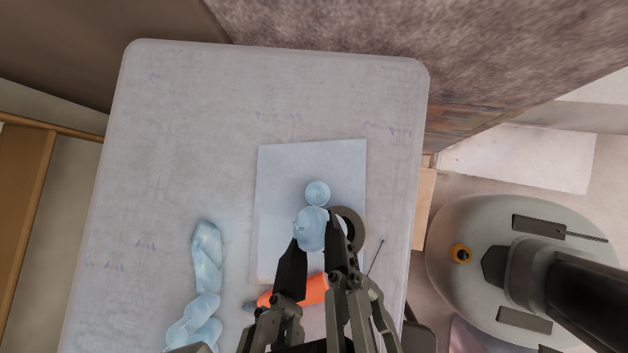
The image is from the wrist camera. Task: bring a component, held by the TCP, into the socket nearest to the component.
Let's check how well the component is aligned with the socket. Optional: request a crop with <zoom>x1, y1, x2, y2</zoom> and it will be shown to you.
<zoom>280, 190, 400, 310</zoom>
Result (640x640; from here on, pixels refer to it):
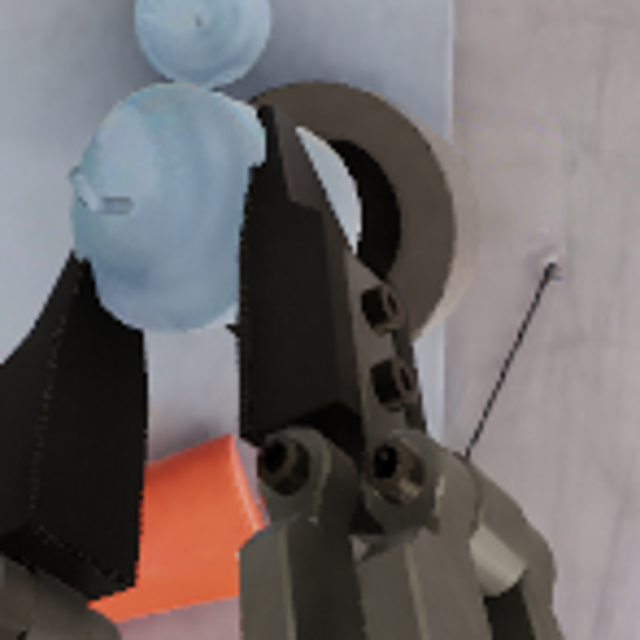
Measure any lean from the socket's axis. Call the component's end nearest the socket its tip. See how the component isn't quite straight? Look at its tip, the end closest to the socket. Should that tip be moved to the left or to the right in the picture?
Left
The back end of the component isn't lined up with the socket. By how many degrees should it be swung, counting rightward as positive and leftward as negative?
+10.5°
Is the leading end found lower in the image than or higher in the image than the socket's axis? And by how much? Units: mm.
higher, 1.0 mm
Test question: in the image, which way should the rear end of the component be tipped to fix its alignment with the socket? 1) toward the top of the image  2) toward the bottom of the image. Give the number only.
2
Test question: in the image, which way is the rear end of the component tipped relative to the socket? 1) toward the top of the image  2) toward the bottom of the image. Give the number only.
1
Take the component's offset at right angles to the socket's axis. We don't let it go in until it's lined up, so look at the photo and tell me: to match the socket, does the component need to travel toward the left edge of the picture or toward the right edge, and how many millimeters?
Toward the left edge, 2.7 mm
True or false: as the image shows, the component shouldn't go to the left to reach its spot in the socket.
False
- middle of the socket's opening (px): (313, 221)
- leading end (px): (281, 216)
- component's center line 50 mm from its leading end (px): (126, 199)
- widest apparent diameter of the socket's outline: 186 px
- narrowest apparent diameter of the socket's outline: 169 px
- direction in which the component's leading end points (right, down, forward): [0.54, 0.29, 0.79]
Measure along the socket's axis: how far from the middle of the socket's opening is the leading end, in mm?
Can't tell exactly from this far: about 23 to 47 mm. A closer look would settle it.
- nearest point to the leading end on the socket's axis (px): (268, 222)
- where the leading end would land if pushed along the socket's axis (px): (324, 216)
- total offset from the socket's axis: 2.9 mm
